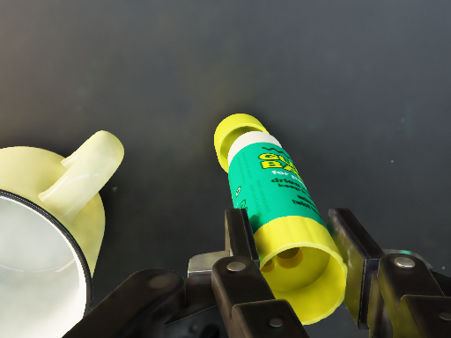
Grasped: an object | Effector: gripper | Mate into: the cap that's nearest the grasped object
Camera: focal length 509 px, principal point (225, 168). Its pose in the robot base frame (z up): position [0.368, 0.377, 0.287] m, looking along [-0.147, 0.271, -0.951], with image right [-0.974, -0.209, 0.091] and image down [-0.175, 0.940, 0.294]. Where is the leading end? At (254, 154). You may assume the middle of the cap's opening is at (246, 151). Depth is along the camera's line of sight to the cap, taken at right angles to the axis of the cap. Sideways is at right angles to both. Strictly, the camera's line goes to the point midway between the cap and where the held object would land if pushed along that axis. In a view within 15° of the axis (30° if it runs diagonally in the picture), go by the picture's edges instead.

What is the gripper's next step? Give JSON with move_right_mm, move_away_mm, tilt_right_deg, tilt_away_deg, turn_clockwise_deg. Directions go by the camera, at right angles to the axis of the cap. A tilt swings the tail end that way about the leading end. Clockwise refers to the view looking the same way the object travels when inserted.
{"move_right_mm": -3.1, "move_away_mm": 2.2, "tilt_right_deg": 3, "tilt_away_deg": -4, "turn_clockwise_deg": 0}

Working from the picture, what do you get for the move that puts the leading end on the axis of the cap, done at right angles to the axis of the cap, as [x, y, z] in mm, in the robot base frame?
[1.0, 3.7, 0.0]

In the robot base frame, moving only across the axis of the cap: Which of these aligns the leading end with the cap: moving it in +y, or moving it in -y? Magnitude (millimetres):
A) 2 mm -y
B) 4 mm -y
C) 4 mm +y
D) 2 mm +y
C

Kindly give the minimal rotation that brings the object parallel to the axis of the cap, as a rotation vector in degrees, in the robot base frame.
[5, 0, 0]

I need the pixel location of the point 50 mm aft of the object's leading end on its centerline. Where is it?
(269, 198)

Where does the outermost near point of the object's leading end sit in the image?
(243, 133)

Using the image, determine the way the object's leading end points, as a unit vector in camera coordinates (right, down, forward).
[-0.07, -0.38, 0.92]
